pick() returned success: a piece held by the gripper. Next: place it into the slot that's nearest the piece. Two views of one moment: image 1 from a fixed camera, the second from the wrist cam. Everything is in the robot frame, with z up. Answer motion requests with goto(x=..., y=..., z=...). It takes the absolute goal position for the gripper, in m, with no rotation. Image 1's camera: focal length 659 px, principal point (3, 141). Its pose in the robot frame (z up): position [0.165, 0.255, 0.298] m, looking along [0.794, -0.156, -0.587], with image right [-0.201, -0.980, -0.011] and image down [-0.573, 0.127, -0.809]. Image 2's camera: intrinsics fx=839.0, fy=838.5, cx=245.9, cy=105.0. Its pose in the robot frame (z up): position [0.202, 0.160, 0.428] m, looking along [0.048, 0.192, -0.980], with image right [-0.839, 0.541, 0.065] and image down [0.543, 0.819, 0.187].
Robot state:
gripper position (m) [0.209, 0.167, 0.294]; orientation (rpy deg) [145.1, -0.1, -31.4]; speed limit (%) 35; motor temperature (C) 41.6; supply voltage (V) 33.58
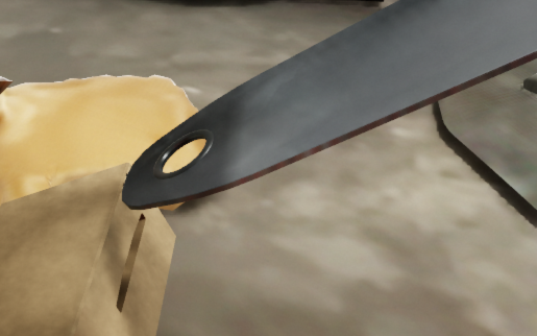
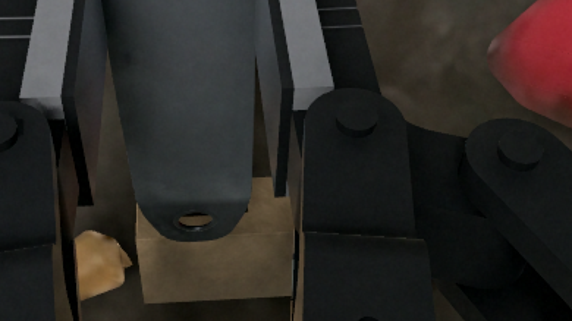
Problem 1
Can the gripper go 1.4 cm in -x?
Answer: goto(x=0.195, y=0.167, z=0.294)

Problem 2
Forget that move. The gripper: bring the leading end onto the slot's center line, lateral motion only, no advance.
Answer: goto(x=0.203, y=0.162, z=0.284)

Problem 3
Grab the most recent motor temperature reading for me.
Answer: 41.6 C
